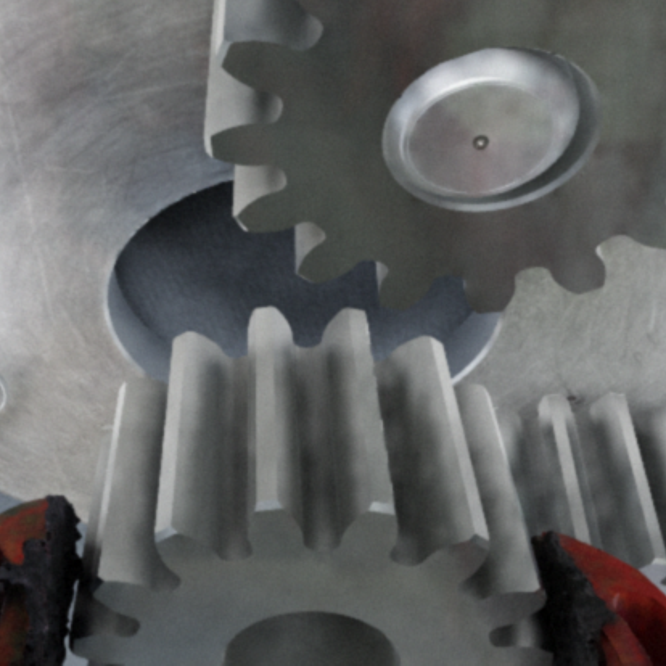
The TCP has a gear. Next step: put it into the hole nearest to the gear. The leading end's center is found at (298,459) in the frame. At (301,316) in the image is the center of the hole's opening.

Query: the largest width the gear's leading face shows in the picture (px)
398 px
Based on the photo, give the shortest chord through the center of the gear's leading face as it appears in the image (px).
280 px
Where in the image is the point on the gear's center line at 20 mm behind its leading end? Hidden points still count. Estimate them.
(307,617)
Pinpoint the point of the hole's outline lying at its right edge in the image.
(502,314)
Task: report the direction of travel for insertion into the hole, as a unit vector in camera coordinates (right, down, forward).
[0.05, -0.75, 0.66]
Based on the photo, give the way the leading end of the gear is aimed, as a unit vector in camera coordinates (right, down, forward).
[0.03, -0.58, 0.81]
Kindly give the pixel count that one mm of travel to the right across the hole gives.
7.7
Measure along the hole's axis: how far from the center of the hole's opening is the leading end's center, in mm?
26 mm
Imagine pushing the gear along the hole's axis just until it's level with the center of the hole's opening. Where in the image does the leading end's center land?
(296,279)
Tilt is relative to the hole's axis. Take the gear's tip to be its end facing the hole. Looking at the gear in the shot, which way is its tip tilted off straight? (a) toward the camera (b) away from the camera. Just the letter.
b
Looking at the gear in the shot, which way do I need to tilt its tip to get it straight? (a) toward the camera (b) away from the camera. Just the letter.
a
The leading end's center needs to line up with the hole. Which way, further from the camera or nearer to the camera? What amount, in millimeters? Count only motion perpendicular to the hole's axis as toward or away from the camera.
Further, 7 mm
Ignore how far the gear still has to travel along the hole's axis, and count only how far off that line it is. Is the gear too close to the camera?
Yes.
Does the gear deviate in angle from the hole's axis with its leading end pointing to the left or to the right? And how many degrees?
Left, 2°
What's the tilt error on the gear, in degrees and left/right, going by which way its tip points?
2° left
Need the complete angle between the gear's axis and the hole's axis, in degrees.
13°
